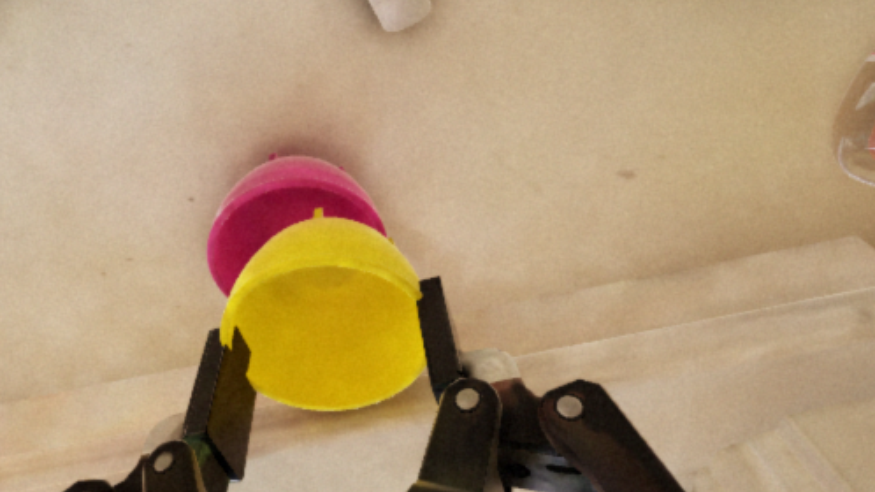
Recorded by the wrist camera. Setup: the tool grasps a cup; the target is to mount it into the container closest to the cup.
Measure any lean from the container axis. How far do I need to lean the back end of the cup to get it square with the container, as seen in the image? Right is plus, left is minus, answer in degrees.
5°

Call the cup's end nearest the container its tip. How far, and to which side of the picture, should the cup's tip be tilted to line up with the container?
5° to the left

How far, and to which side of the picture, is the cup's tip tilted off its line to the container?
5° to the right

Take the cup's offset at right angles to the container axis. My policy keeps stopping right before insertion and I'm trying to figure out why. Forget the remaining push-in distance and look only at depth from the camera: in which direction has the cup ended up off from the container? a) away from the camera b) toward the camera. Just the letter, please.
a

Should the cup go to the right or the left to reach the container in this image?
The left

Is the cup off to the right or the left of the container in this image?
The right
